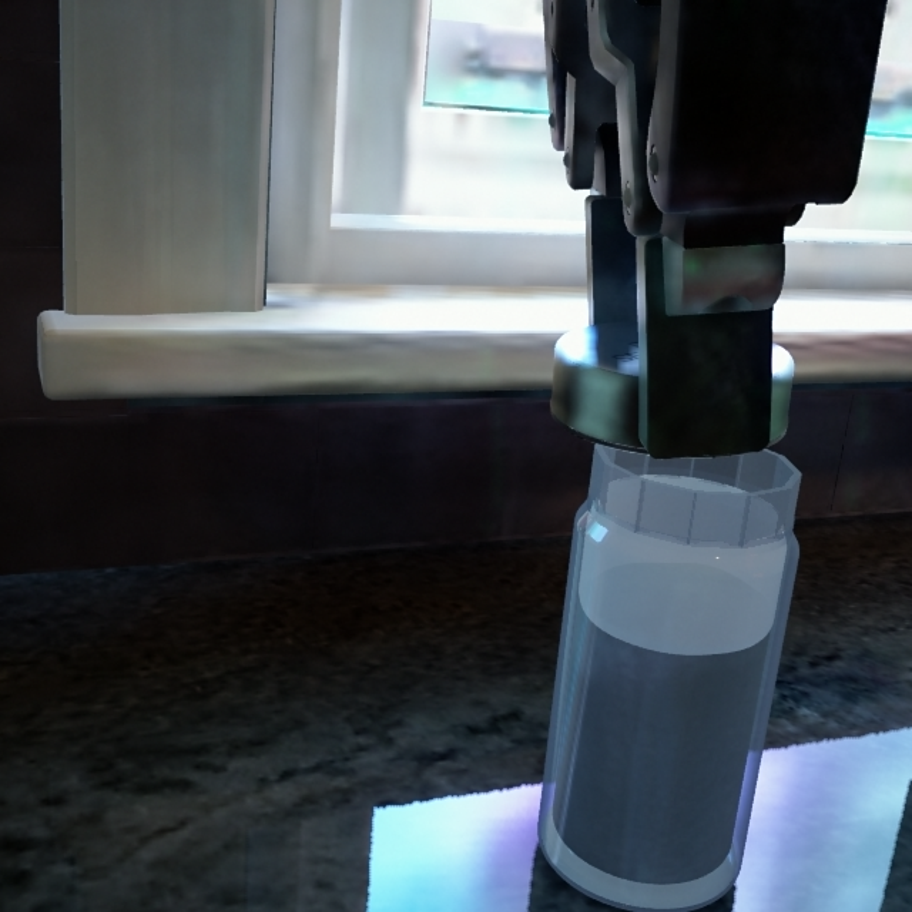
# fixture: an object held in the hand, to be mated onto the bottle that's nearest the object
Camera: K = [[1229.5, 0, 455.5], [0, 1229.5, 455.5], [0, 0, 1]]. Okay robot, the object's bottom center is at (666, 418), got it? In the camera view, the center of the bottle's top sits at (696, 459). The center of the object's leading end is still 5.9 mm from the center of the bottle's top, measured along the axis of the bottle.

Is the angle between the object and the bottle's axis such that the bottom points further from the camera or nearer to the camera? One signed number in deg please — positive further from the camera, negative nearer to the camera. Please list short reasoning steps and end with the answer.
If it were straight, the object would be seen about 74° from end-on
It's seen about 72° from end-on
Its rear end leans 74 - 72 = 2° nearer to the camera, so its bottom points further from the camera
So: 2

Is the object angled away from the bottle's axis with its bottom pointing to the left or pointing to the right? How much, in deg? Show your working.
Bottom at (666, 418)
10 mm back along its center line: (671, 368)
If it were straight, that would be at (674, 368)
The difference has a component of 2.5 px to the left
At about 5.36 px/mm, that's 2.5 / 5.36 = 0.5 mm
Its rear end leans asin(0.5 / 10) = 3° that way, so its bottom points to the right
So: right, 3 degrees

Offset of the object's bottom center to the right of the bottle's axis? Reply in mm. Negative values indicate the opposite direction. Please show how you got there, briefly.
Bottom at (666, 418), bottle at (696, 459)
Gap along the axis ≈ 5.9 mm
Pushed straight on, it lands at (662, 447)
Its miss has a component of 35.6 px to the left
Scale that way ≈ 5.31 px/mm
Offset = 35.6 / 5.31 = 6.7 mm
So: -6.7

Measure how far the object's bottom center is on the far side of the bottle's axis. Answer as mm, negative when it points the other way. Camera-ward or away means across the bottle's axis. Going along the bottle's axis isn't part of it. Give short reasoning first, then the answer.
Bottom at (666, 418), bottle at (696, 459)
Gap along the axis ≈ 5.9 mm
Pushed straight on, it lands at (662, 447)
Its miss has a component of 6.8 px further from the camera
Scale that way ≈ 1.55 px/mm
Offset = 6.8 / 1.55 = 4.4 mm
So: 4.4
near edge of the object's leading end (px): (659, 457)
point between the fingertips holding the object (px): (667, 418)
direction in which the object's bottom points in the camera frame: [-0.03, 0.94, 0.35]
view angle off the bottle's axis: 73 degrees
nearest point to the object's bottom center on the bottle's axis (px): (701, 429)
